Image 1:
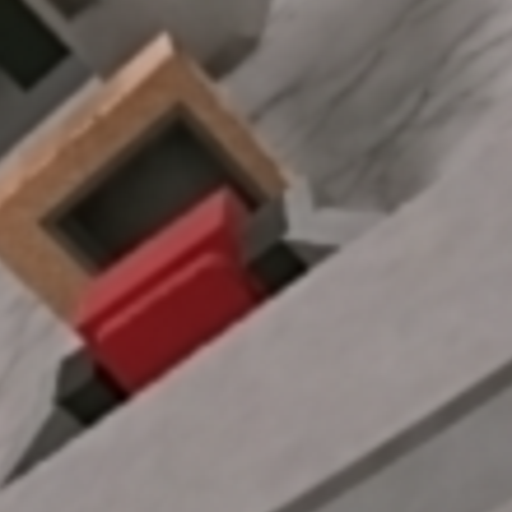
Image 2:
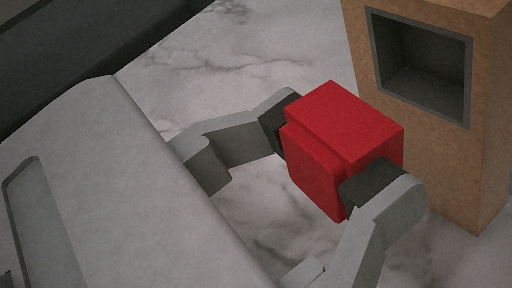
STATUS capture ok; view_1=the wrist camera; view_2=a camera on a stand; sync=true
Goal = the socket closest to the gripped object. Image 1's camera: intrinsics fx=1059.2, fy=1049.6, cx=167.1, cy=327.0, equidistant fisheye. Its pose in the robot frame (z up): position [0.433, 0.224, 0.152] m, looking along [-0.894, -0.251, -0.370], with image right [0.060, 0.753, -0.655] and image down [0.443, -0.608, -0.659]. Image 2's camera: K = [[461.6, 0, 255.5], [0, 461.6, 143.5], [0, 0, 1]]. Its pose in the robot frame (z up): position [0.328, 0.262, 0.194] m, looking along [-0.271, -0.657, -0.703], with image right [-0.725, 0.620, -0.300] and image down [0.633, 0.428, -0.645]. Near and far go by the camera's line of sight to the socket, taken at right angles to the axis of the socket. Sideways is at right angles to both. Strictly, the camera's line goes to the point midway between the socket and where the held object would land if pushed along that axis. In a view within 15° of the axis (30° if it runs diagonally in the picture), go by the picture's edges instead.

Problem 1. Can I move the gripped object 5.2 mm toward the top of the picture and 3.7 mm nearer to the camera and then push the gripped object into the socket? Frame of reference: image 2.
Not yet. Tilt the gripped object's tail end 9 deg toward the bottom of the picture, pivoting on its leading end. Roll it 2 deg anticlockwise, as seen from its tail end. Then make that move, and guide it straight in.
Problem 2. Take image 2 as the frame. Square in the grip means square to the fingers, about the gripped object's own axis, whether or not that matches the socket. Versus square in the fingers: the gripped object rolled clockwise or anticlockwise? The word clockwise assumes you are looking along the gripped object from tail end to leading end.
Clockwise
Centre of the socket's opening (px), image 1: [170, 228]
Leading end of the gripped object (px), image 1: [211, 300]
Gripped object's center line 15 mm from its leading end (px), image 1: [206, 337]
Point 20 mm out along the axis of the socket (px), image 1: [177, 265]
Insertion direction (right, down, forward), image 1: [-0.06, -0.44, 0.89]
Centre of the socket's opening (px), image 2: [417, 68]
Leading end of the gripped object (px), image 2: [366, 137]
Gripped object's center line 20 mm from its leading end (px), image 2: [318, 170]
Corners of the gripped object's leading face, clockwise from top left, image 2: [330, 78], [404, 127], [402, 197], [338, 145]
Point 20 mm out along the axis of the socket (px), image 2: [378, 104]
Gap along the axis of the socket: 29.3 mm
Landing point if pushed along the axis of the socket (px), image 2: [423, 83]
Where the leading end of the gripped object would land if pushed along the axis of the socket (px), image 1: [197, 241]
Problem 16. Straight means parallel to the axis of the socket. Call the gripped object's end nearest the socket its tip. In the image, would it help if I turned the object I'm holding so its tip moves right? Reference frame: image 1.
No
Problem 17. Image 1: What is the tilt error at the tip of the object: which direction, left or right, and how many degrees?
Right, 9°
